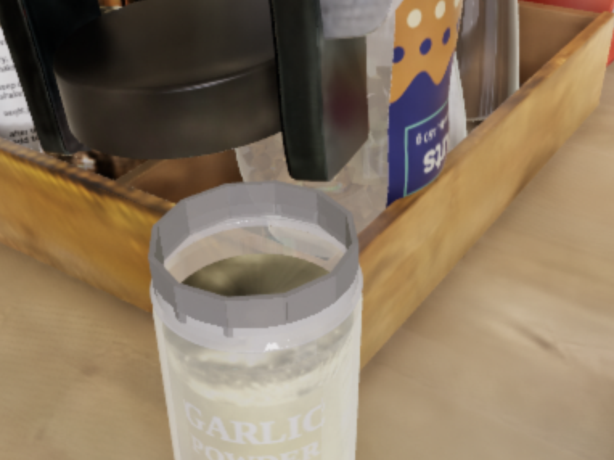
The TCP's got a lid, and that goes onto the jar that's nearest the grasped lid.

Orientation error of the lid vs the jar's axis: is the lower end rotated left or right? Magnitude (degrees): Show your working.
Lower end at (199, 96)
10 mm back along its center line: (190, 46)
If it were straight, that would be at (193, 46)
The difference has a component of 3.9 px left
At about 5.36 px/mm, that's 3.9 / 5.36 = 0.7 mm
Its tail end leans asin(0.7 / 10) = 4° that way, so its lower end points right
Final answer: right, 4 degrees
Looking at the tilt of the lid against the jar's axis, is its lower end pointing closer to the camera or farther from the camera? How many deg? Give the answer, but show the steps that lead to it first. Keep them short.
If it were straight, the lid would be seen about 66° from end-on
It's seen about 67° from end-on
Its tail end leans 67 - 66 = 1° farther from the camera, so its lower end points closer to the camera
Final answer: closer, 1 degree
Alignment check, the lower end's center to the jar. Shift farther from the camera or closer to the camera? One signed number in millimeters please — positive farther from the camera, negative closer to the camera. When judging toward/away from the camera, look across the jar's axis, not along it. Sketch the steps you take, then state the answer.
Lower end at (199, 96), jar at (252, 234)
Gap along the axis ≈ 32.2 mm
Pushed straight on, it lands at (216, 233)
Its miss has a component of 4.1 px farther from the camera
Scale that way ≈ 2.56 px/mm
Offset = 4.1 / 2.56 = 1.6 mm
Final answer: -1.6
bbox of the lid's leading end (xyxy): [69, 46, 332, 161]
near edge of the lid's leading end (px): (202, 158)
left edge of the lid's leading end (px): (67, 118)
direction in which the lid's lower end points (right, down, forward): [0.13, 0.79, 0.60]
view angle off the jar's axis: 56 degrees
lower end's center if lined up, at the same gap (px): (240, 96)
